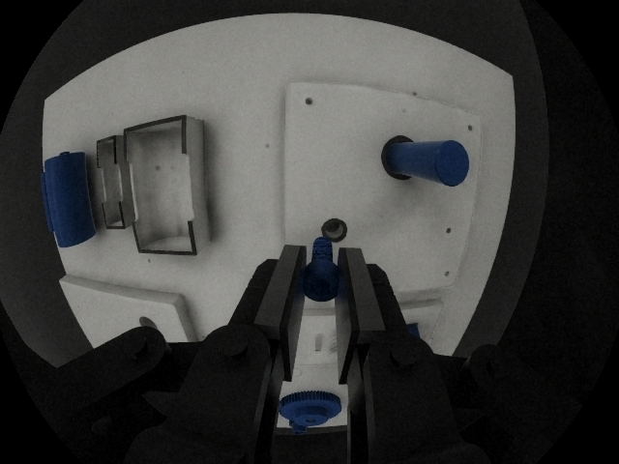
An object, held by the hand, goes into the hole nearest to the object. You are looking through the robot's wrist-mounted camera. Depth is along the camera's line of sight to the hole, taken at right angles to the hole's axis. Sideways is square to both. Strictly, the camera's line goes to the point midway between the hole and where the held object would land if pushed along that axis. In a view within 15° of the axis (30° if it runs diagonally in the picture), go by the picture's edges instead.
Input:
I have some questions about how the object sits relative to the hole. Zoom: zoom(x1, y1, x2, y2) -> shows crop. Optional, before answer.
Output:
zoom(270, 200, 370, 300)
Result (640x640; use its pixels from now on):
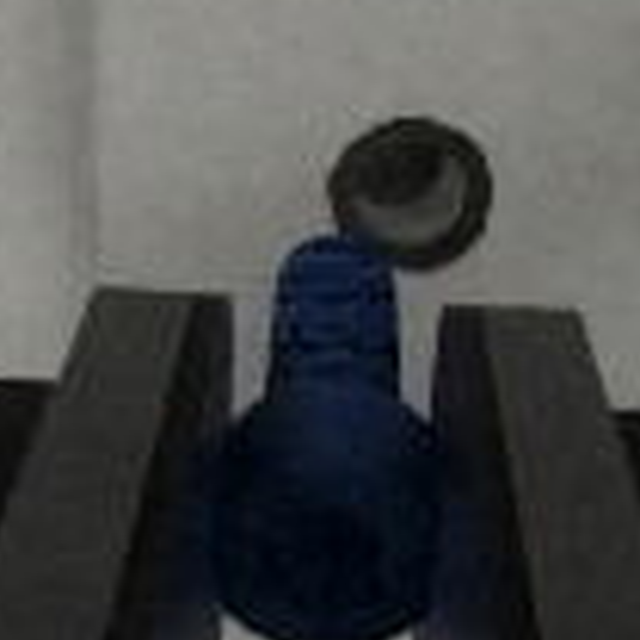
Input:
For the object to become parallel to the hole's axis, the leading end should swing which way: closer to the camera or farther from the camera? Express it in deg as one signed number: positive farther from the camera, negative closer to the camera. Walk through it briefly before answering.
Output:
If it were straight, the object would be seen about 24° from end-on
It's seen about 29° from end-on
Its back end leans 29 - 24 = 5° farther from the camera, so its leading end points closer to the camera
So: 5
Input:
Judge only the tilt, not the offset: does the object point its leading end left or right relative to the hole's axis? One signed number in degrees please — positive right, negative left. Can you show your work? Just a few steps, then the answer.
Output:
Leading end at x=336, y=287
20 mm back along its center line: x=330, y=472
If it were straight, that would be at x=374, y=435
The difference has a component of 54.8 px left
At about 18.77 px/mm, that's 54.8 / 18.77 = 2.9 mm
Its back end leans asin(2.9 / 20) = 8° that way, so its leading end points right
So: 8
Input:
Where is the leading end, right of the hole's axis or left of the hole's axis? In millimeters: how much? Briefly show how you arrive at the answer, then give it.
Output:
Leading end at x=336, y=287, hole at x=412, y=196
Gap along the axis ≈ 16.9 mm
Pushed straight in, it lands at x=314, y=201
Its miss has a component of 94.5 px left
Scale that way ≈ 13.0 px/mm
Offset = 94.5 / 13.0 = 7.3 mm
So: Left, 7.3 mm
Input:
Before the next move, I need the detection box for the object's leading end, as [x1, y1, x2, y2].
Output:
[275, 233, 396, 339]
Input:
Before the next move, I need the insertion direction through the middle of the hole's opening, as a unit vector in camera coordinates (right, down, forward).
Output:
[-0.05, -0.33, 0.94]
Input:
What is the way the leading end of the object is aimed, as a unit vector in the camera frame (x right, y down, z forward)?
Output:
[0.07, -0.44, 0.90]
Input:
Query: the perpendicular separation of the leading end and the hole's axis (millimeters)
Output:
7.6 mm
